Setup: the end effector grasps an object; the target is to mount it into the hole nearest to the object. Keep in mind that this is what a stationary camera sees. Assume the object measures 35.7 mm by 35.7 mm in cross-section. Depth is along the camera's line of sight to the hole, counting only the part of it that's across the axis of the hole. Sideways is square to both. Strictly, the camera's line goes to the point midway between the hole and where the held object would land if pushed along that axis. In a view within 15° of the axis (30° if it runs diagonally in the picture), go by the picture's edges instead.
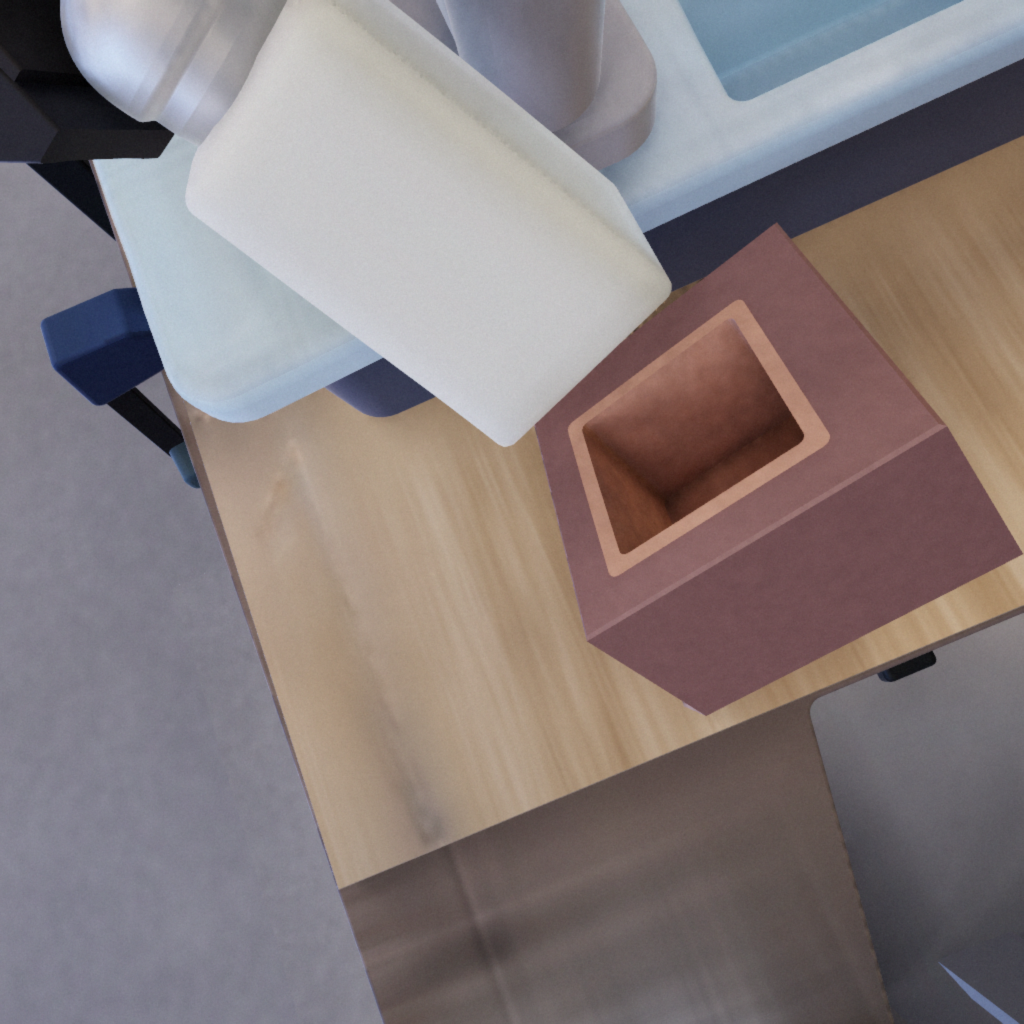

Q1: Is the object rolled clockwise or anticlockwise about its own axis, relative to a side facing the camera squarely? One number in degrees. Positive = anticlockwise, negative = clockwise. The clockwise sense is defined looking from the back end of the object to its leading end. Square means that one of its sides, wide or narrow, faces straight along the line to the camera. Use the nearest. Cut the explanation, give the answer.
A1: -16

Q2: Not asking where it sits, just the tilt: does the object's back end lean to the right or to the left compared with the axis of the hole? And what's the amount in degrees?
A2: left, 6 deg

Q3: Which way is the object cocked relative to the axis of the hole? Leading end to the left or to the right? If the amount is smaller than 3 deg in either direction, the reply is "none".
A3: right

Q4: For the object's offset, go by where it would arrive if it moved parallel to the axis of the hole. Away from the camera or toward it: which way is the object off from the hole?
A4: away
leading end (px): x=568, y=318
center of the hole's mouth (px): x=678, y=431
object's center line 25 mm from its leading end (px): x=449, y=225
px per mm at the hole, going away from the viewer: 3.6
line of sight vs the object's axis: 61 deg
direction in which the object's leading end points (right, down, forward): [0.73, 0.41, 0.54]
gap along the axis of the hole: 31.0 mm
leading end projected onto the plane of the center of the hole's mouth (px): x=668, y=420
